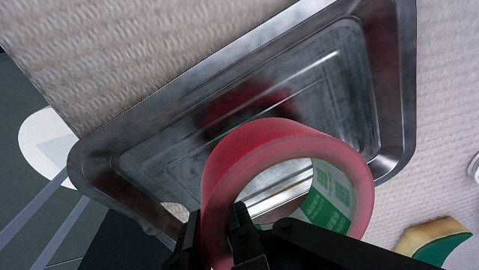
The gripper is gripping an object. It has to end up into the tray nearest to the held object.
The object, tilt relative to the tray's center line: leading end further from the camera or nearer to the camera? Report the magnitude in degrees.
further, 13.1°
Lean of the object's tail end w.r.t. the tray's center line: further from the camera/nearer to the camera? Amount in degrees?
nearer, 13.1°
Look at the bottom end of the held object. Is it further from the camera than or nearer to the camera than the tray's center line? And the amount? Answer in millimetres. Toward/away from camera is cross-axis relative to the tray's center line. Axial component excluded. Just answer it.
further, 1.6 mm
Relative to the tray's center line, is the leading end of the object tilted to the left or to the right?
left
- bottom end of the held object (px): [268, 182]
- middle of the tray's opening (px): [263, 167]
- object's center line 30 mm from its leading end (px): [284, 206]
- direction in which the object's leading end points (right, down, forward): [-0.19, -0.26, 0.95]
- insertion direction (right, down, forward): [-0.14, -0.51, 0.85]
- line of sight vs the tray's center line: 43.2°
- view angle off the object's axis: 35.4°
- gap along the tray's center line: 15.8 mm
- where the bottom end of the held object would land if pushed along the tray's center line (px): [262, 168]
